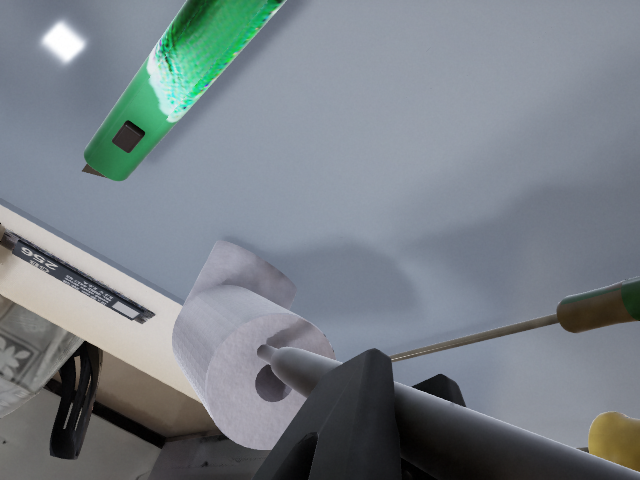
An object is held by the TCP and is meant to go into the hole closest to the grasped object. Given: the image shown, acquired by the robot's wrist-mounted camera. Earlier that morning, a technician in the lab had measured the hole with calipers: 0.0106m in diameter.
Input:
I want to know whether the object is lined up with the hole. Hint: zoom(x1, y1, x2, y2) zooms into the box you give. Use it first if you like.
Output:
zoom(210, 270, 370, 430)
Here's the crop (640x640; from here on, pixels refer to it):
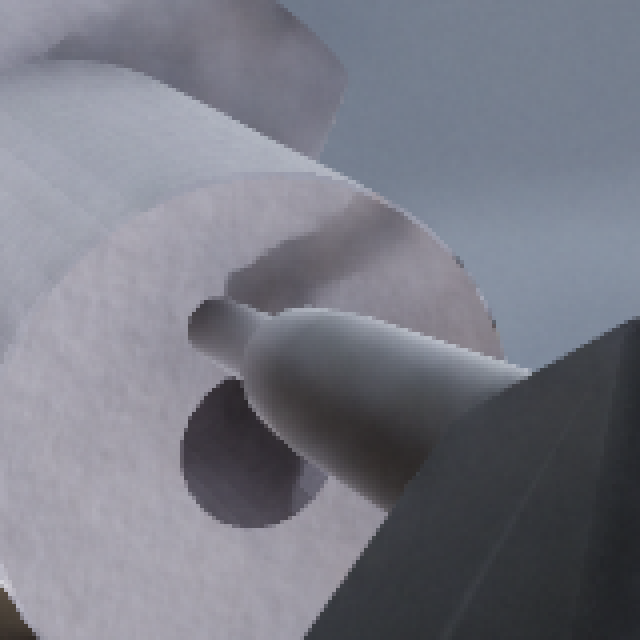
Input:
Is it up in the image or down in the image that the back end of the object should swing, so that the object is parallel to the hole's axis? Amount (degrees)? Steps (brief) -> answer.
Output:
Leading end at [217, 328]
30 mm back along its center line: [370, 402]
If it were straight, that would be at [377, 456]
The difference has a component of 53.7 px up in the image
At about 18.68 px/mm, that's 53.7 / 18.68 = 2.9 mm
Its back end leans asin(2.9 / 30) = 6° that way, so its leading end points down in the image
Answer: Down, 6 degrees
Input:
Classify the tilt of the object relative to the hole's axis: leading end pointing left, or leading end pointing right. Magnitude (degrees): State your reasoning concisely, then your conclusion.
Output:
Leading end at [217, 328]
30 mm back along its center line: [370, 402]
If it were straight, that would be at [377, 456]
The difference has a component of 6.2 px left
At about 17.98 px/mm, that's 6.2 / 17.98 = 0.3 mm
Its back end leans asin(0.3 / 30) = 1° that way, so its leading end points right
Answer: Right, 1 degree
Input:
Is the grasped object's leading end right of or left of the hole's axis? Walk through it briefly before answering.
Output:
Leading end at [217, 328], hole at [259, 448]
Gap along the axis ≈ 3.1 mm
Pushed straight in, it lands at [204, 318]
Its miss has a component of 54.7 px left
Scale that way ≈ 14.82 px/mm
Offset = 54.7 / 14.82 = 3.7 mm
Answer: Left
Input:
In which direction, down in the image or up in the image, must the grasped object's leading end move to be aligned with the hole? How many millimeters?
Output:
Down, 9.0 mm
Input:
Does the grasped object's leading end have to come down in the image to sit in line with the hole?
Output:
Yes
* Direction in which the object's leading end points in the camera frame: [-0.35, 0.04, 0.94]
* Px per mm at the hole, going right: 14.7
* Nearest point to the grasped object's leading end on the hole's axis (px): [273, 461]
